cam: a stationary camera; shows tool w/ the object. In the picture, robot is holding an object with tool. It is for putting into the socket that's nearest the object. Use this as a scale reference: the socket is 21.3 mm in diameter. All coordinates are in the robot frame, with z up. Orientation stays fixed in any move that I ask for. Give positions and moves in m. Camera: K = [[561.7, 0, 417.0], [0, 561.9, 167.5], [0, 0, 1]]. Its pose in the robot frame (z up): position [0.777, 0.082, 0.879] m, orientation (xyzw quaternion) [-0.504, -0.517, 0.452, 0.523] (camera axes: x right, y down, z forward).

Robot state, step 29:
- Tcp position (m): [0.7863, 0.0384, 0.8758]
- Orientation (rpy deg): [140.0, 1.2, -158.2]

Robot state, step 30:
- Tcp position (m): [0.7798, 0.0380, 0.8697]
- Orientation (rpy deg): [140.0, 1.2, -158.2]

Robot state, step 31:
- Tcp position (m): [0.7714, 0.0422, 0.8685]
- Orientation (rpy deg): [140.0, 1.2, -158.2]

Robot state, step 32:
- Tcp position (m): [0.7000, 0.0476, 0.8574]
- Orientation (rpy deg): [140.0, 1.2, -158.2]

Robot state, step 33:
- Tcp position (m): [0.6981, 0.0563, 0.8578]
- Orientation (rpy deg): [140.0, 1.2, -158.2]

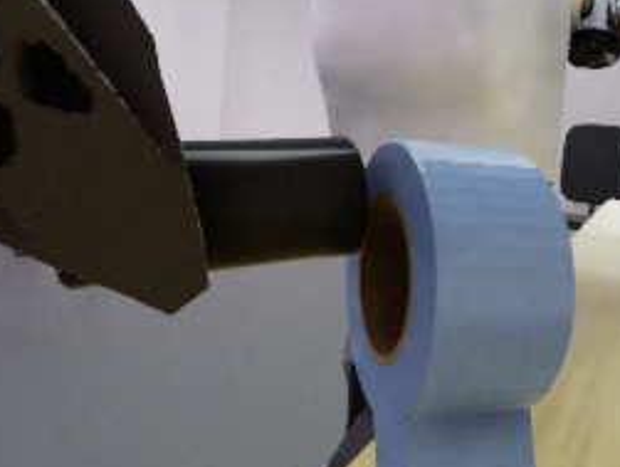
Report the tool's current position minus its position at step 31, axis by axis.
[-0.0733, 0.0141, -0.0107]
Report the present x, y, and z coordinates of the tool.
[0.6981, 0.0563, 0.8578]
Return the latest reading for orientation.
[140.0, 1.2, -158.2]
